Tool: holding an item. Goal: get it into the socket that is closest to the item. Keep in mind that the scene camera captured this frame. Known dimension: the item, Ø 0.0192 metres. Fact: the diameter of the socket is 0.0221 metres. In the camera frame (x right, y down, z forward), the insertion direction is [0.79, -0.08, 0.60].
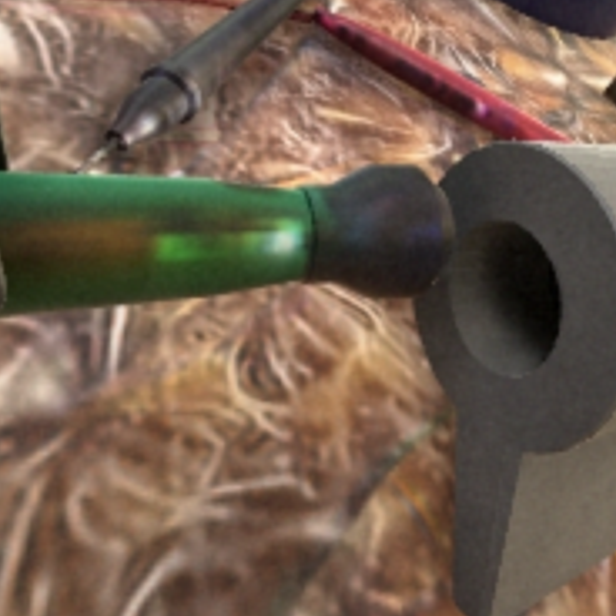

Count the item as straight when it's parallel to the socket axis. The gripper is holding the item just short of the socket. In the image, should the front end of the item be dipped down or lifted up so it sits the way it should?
up
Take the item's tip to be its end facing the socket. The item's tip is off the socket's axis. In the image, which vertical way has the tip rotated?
Down
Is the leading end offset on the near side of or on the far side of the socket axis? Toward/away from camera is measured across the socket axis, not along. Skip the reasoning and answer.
Far side
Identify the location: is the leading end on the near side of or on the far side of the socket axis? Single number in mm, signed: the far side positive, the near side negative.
8.3
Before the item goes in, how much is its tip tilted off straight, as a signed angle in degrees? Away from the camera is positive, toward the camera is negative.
-7.7°
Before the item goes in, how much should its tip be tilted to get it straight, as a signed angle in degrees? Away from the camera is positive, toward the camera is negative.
+7.7°
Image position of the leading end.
(430, 230)
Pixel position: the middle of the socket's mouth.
(499, 298)
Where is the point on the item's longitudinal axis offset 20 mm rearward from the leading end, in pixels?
(297, 235)
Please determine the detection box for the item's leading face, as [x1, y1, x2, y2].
[406, 176, 459, 283]
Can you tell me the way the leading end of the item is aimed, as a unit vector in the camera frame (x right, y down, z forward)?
[0.87, -0.05, 0.49]
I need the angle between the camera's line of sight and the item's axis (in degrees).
60.6
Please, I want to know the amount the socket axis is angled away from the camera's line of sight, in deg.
46.8
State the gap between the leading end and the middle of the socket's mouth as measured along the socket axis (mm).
4.4
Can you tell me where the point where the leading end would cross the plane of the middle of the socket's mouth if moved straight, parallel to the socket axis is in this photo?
(453, 229)
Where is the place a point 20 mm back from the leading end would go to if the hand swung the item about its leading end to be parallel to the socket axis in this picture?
(305, 239)
